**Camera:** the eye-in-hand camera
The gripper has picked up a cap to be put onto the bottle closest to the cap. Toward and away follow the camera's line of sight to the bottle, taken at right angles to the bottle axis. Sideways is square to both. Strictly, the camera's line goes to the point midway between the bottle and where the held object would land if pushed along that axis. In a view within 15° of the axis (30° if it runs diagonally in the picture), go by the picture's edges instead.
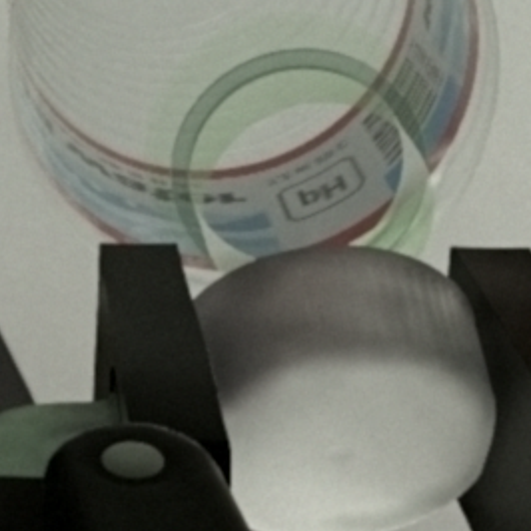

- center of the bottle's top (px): (299, 174)
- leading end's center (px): (320, 350)
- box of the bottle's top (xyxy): [171, 51, 429, 292]
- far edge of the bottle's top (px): (345, 283)
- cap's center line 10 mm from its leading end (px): (337, 443)
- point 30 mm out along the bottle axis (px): (352, 290)
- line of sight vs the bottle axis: 23 degrees
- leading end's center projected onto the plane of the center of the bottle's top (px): (257, 187)
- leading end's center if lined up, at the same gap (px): (372, 335)
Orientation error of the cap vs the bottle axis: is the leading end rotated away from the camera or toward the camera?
toward
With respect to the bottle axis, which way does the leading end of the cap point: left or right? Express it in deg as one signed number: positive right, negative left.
+9
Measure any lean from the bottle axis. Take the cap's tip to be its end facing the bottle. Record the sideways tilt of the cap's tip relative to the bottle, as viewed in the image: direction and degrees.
Right, 9°
